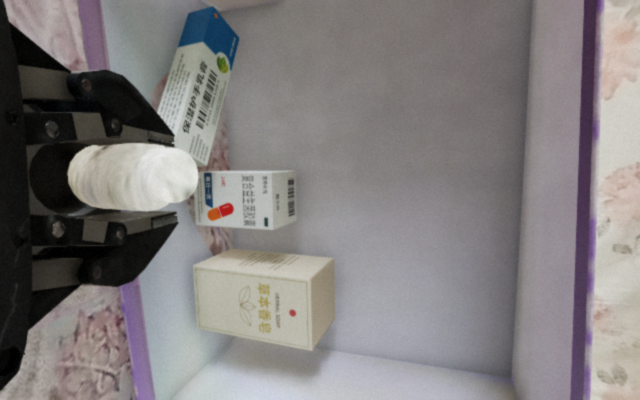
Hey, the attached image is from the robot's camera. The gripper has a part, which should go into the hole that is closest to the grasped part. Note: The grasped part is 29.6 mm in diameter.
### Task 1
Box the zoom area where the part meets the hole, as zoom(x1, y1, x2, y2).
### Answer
zoom(0, 40, 240, 280)
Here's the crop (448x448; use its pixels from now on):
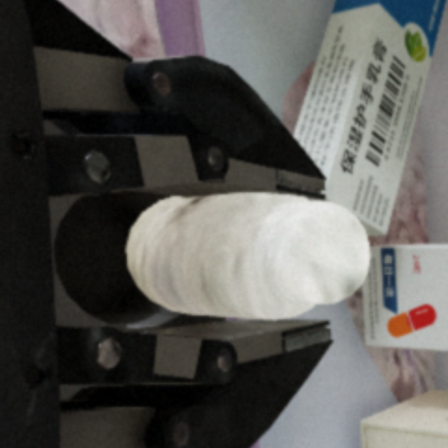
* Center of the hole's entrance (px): (140, 255)
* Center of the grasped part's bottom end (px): (188, 254)
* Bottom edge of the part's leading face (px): (190, 312)
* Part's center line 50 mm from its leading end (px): (316, 253)
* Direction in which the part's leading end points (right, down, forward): [-0.87, -0.03, 0.50]
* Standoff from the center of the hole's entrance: 3.4 mm
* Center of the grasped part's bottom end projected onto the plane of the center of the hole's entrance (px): (179, 254)

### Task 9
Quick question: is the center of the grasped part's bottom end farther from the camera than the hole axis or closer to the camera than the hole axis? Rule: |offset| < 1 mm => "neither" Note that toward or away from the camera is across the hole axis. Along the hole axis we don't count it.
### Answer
Farther

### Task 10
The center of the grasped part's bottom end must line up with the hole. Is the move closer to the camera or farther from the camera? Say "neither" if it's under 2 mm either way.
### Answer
Closer

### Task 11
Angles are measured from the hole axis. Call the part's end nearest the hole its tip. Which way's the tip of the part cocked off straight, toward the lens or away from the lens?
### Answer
Away
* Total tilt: 5 degrees
